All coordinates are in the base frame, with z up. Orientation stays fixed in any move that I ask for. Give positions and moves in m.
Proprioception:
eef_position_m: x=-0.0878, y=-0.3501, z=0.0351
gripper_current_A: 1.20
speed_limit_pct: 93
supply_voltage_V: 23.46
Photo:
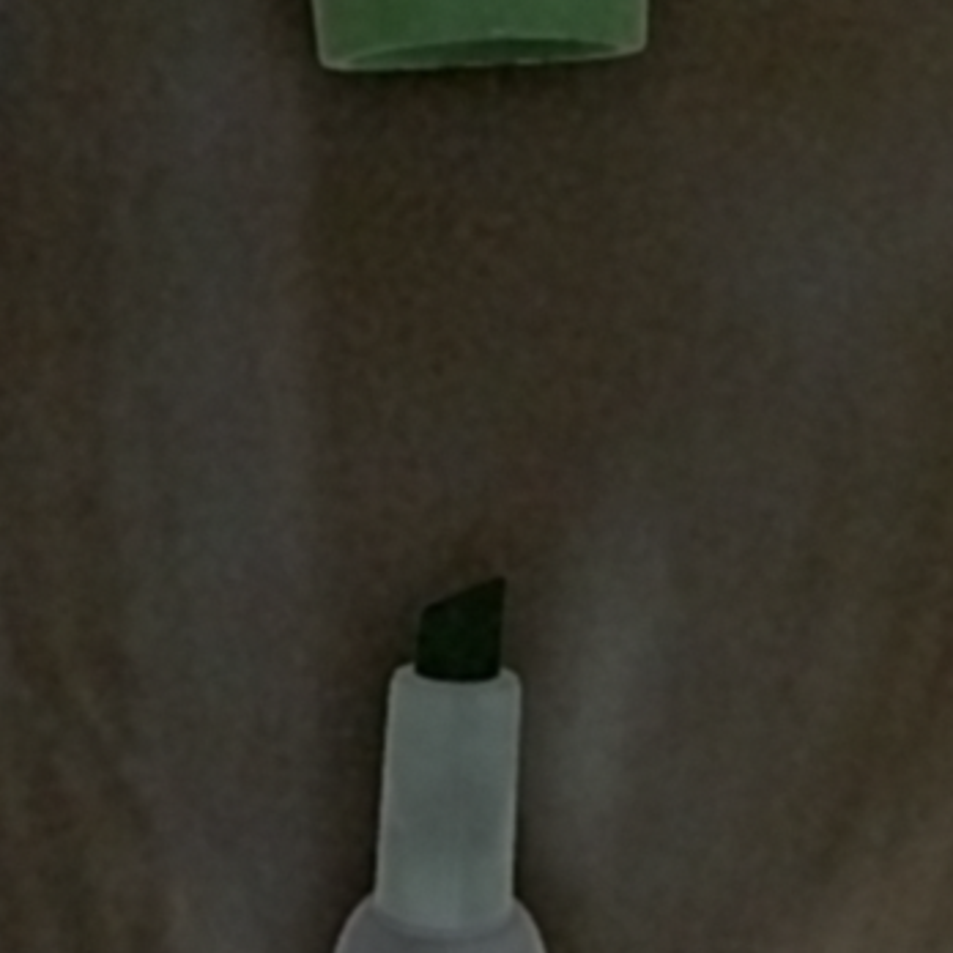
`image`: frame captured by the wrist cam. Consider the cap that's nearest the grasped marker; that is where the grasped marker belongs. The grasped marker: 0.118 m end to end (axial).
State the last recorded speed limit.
93%
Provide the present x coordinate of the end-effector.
-0.0878 m
